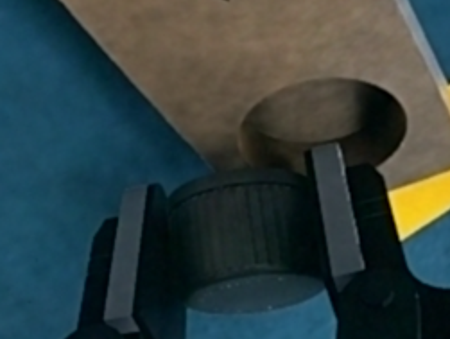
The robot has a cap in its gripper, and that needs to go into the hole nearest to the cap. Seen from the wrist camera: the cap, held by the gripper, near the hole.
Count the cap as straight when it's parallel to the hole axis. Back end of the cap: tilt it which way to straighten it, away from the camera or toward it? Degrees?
Toward the camera, 11°
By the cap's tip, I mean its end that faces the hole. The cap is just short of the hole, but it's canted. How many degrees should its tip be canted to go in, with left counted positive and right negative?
-2°
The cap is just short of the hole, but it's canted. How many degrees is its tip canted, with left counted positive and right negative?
+2°
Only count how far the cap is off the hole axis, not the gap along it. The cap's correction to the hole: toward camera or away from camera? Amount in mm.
Toward camera, 1.2 mm.
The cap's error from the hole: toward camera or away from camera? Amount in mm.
Away from camera, 1.2 mm.
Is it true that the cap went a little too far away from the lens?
Yes
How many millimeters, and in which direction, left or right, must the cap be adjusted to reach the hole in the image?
17.9 mm, right
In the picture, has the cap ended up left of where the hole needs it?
Yes
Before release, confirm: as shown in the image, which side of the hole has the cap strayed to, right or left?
Left
